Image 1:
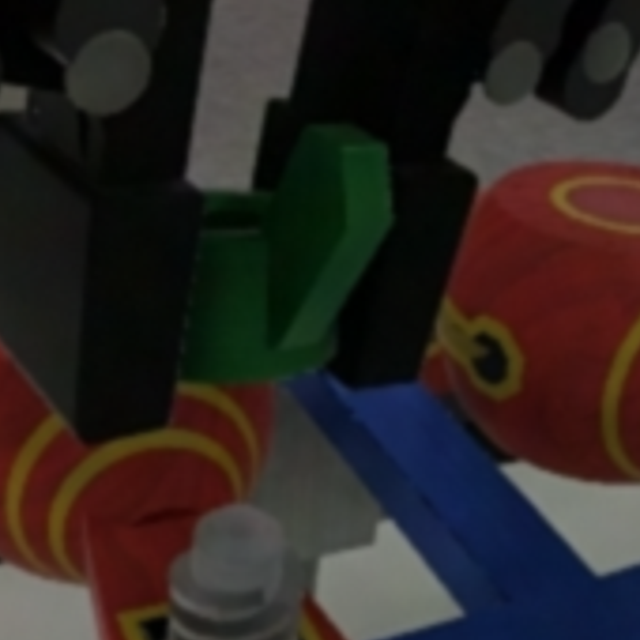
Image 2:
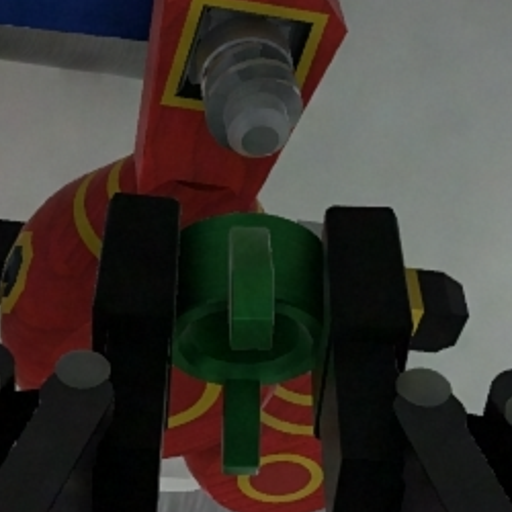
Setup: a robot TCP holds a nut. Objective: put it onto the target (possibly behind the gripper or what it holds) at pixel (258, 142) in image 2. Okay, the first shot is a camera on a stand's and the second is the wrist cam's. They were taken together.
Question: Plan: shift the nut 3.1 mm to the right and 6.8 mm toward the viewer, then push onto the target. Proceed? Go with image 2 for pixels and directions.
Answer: No. Swing the nut's rear end 5.7° to the right and 9.9° toward the viewer, pivoting on its leading end. Then make that move, and slide it straight on.
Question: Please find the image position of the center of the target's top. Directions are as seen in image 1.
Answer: x=239, y=518
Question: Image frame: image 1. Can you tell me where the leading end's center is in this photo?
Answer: x=218, y=350
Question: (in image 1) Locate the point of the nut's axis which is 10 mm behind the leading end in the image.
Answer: x=220, y=223
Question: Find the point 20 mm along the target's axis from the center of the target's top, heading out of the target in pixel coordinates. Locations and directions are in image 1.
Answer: x=256, y=283
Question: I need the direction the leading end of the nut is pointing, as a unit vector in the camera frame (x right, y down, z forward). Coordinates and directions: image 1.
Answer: [-0.04, 0.88, 0.47]
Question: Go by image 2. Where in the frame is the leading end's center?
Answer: x=245, y=258
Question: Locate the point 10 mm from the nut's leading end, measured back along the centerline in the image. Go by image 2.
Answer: x=245, y=336
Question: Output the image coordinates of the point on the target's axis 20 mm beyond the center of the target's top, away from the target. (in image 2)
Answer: x=277, y=271
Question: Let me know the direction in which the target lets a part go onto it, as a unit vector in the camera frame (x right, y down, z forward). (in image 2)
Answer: [-0.06, -0.71, 0.71]
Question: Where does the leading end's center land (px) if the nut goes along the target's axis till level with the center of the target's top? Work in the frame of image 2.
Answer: x=236, y=192
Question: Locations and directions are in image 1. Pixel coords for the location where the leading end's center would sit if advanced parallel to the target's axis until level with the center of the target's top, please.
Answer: x=212, y=464
